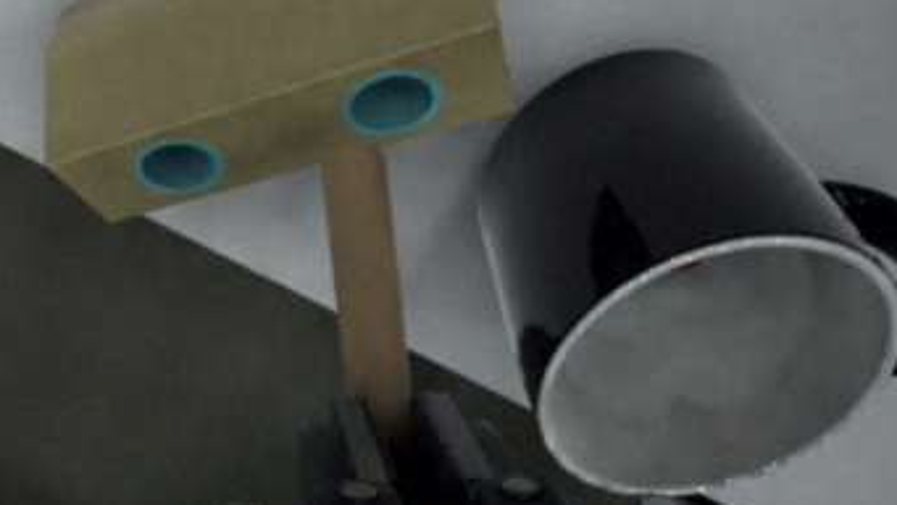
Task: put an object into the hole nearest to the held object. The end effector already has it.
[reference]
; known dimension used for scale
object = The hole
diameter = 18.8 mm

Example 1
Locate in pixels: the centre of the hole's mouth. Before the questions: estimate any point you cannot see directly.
(391, 104)
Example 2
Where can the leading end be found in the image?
(353, 165)
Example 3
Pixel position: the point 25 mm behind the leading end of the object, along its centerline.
(364, 258)
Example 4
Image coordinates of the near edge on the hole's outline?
(389, 77)
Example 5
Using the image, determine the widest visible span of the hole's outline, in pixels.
84
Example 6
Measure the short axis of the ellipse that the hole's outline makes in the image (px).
52
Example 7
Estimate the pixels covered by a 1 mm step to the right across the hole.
4.5
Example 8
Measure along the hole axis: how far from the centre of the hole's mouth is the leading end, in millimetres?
15.5 mm
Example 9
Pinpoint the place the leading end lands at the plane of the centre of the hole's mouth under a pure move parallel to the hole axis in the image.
(348, 106)
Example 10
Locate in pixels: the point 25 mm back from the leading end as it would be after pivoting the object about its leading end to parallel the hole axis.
(362, 267)
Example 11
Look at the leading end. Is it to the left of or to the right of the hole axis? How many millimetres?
9.7 mm left
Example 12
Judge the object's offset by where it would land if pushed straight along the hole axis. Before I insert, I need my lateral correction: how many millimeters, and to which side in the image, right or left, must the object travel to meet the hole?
9.7 mm, right
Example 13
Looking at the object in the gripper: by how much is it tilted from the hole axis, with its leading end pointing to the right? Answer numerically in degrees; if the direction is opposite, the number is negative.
-1
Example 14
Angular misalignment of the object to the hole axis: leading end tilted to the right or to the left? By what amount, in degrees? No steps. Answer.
1° left
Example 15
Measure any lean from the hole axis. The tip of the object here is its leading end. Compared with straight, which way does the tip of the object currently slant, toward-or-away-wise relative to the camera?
Away from the camera
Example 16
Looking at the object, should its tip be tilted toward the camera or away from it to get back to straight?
toward
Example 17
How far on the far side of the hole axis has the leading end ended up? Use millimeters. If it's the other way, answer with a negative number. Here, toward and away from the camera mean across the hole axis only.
-2.0
